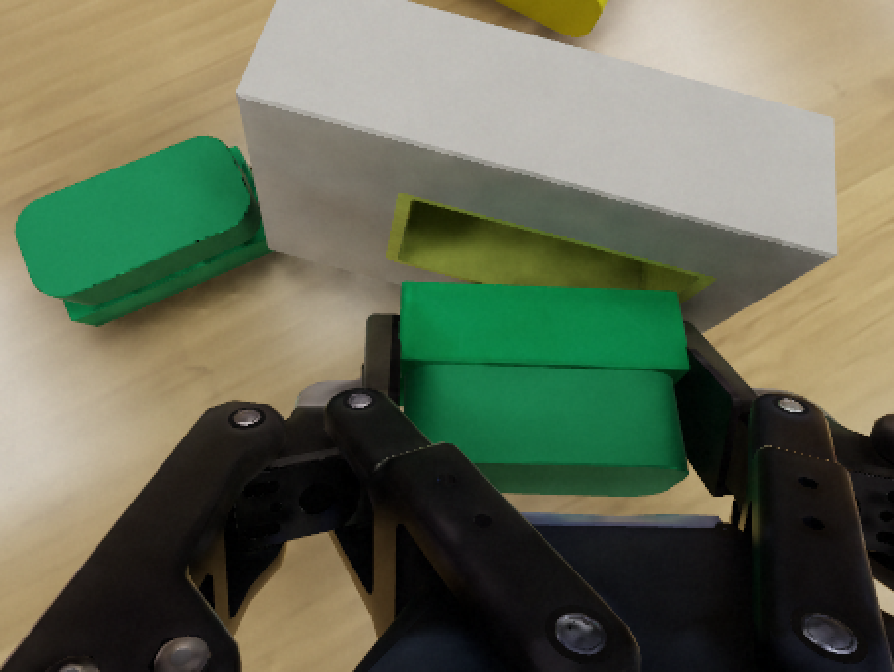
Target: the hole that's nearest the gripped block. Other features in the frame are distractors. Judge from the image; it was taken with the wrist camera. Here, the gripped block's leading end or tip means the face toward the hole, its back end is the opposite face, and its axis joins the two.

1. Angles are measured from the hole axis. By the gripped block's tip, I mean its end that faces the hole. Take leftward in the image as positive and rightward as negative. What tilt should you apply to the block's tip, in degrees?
-13°
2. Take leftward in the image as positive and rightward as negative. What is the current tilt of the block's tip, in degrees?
13°
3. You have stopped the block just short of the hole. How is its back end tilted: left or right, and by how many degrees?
Right, 13°
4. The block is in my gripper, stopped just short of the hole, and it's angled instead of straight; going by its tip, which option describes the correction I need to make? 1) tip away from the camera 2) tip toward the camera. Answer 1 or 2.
2
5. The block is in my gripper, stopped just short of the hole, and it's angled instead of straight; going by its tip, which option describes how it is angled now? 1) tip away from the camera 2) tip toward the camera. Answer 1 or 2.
1
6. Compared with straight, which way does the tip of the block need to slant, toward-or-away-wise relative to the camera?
Toward the camera
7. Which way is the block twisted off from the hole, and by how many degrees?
Counterclockwise, 6°
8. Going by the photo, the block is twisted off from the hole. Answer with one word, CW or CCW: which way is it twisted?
CCW
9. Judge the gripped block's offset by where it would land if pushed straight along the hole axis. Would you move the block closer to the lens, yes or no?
Yes
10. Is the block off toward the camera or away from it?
away
